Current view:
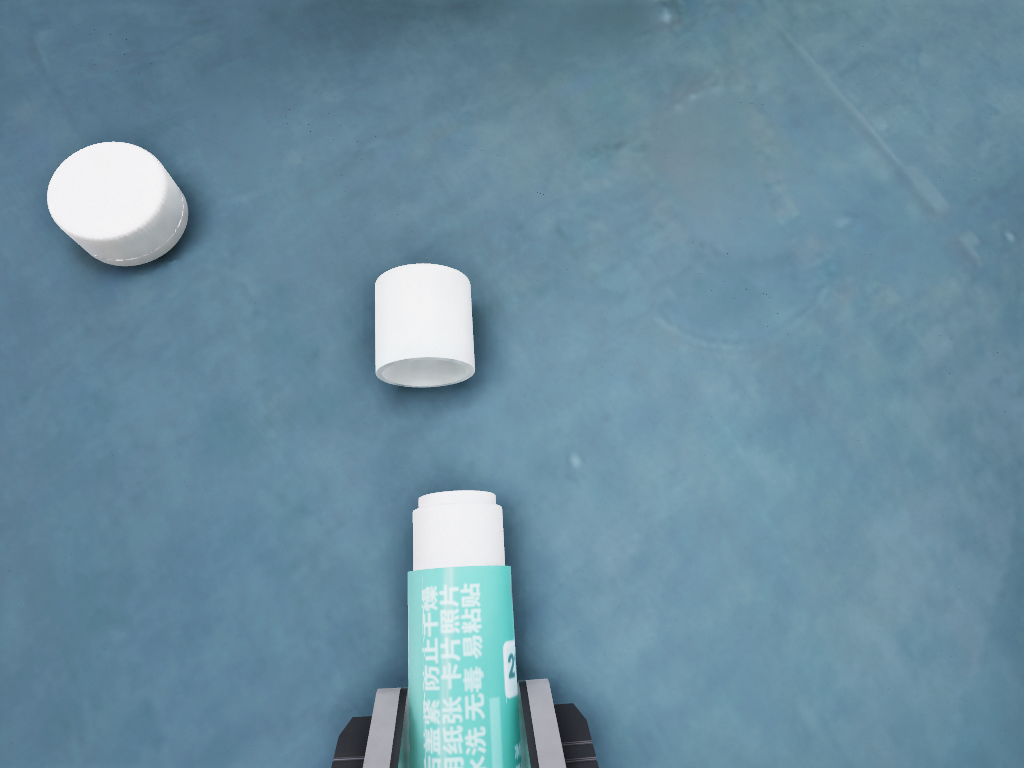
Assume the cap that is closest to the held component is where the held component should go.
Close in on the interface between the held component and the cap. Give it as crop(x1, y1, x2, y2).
crop(170, 158, 780, 768)
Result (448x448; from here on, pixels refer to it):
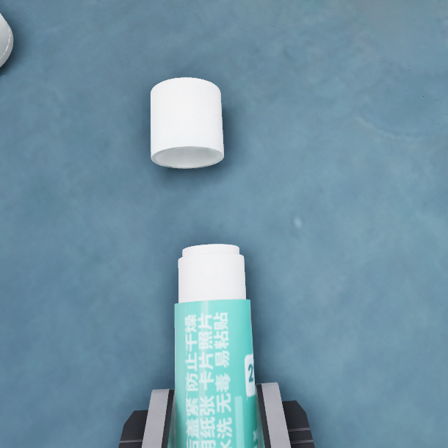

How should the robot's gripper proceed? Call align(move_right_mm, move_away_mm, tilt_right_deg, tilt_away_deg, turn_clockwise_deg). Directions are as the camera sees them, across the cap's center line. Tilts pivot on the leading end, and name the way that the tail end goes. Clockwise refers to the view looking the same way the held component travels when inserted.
align(-6.6, -0.2, 1, 2, 0)
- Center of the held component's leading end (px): [210, 248]
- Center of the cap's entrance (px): [187, 158]
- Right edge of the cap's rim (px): [219, 157]
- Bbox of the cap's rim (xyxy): [155, 148, 218, 167]
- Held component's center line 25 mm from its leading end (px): [213, 328]
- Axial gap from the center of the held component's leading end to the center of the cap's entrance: 31.6 mm
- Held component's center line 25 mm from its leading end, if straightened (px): [214, 328]
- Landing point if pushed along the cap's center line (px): [207, 157]
